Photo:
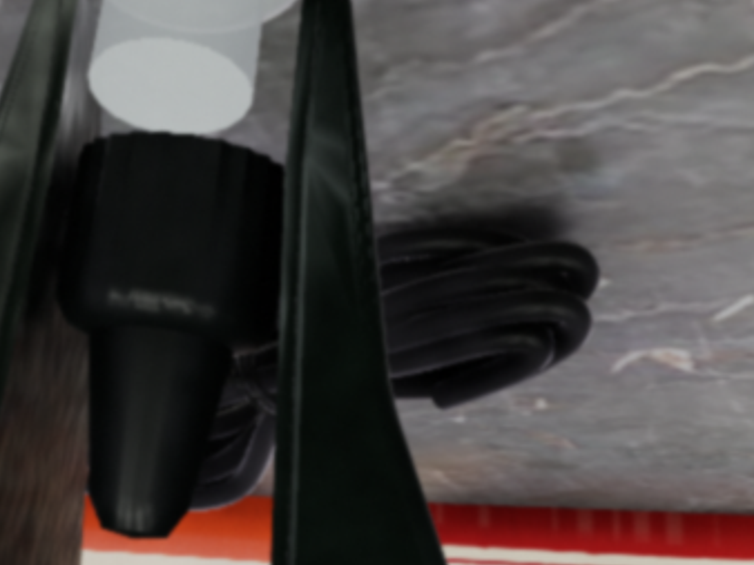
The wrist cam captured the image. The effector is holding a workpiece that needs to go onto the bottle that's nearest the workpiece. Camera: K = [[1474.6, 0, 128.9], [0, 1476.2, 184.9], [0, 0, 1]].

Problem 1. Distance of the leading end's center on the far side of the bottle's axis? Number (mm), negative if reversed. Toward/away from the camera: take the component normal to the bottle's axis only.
+3.5
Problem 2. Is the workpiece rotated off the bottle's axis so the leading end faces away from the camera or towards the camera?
towards
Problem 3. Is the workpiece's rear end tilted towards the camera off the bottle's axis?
no
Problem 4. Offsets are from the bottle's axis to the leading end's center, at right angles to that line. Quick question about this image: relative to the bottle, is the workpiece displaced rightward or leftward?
It's displaced rightward.
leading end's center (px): (185, 168)
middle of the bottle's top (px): (170, 88)
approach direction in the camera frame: [0.14, -0.85, 0.51]
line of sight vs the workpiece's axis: 72°
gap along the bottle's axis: 4.1 mm
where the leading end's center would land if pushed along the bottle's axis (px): (192, 120)
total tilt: 14°
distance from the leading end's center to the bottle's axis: 4.0 mm
